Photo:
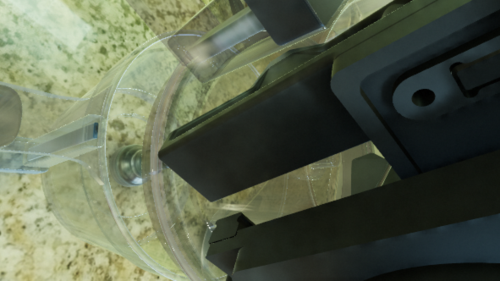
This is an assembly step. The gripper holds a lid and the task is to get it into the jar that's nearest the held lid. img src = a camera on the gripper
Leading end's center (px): x=265, y=163
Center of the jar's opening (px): x=219, y=151
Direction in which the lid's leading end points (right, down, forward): [-0.64, 0.13, 0.76]
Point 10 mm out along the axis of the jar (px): x=227, y=150
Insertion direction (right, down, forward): [-0.79, 0.15, 0.60]
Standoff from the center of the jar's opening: 47 mm
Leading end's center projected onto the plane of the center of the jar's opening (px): x=220, y=169
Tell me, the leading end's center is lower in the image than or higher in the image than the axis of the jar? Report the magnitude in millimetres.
Lower, 15 mm
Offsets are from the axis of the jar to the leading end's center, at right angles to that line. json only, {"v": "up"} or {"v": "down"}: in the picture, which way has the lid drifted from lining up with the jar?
{"v": "down"}
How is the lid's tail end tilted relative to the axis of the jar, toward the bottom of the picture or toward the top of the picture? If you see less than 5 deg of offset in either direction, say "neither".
neither
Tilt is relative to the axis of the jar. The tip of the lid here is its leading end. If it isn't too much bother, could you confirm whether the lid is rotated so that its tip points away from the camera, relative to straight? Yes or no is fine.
Yes
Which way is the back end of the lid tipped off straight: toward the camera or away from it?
The back end is tipped toward the camera.
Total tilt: 12 deg
